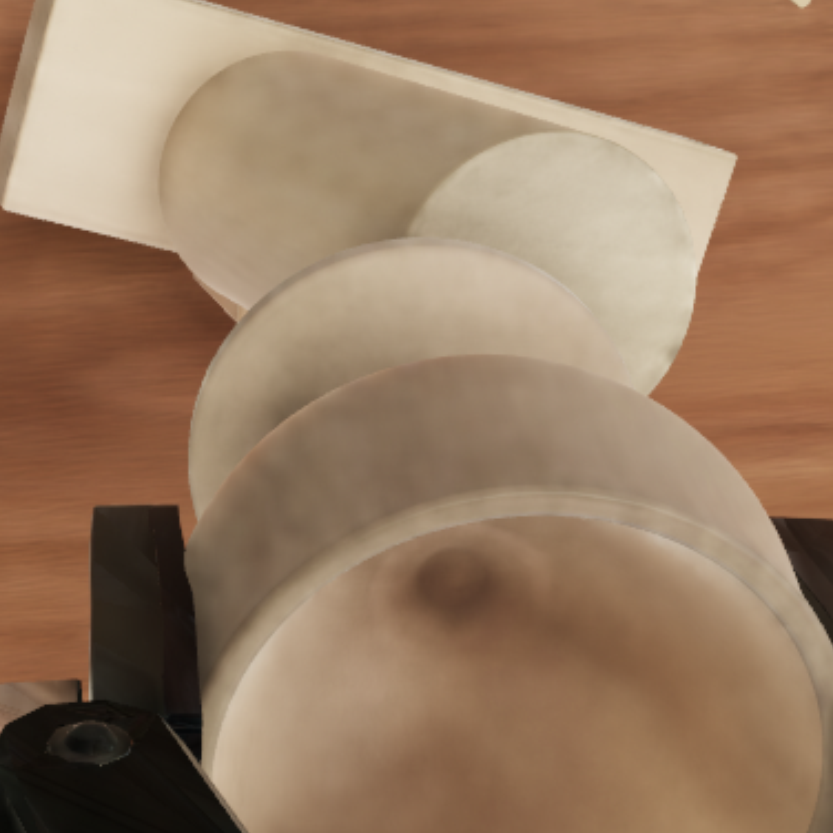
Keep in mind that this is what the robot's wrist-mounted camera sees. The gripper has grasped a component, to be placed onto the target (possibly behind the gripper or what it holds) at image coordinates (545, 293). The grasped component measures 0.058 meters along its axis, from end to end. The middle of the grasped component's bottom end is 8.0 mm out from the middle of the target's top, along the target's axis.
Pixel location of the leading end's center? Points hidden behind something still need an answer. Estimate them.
[410, 443]
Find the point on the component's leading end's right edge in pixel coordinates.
[629, 446]
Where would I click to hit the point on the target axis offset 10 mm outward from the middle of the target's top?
[585, 317]
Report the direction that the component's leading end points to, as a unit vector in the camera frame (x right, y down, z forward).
[-0.04, -0.44, 0.90]
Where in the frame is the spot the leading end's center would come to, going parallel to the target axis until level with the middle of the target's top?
[384, 420]
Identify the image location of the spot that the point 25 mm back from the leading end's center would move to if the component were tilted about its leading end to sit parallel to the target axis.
[503, 529]
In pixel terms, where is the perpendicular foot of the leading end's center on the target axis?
[577, 312]
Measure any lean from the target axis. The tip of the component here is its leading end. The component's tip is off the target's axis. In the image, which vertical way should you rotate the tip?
Down
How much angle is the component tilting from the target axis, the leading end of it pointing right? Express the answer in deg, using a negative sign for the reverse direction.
10.1
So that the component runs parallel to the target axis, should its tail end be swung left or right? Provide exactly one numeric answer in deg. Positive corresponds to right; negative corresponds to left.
10.1
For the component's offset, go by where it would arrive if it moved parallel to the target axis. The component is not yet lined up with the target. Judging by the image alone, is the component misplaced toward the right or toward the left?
Toward the left
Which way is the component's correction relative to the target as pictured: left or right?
Right
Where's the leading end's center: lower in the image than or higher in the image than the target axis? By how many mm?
11.7 mm lower
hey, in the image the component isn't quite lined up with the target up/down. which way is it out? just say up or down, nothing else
down
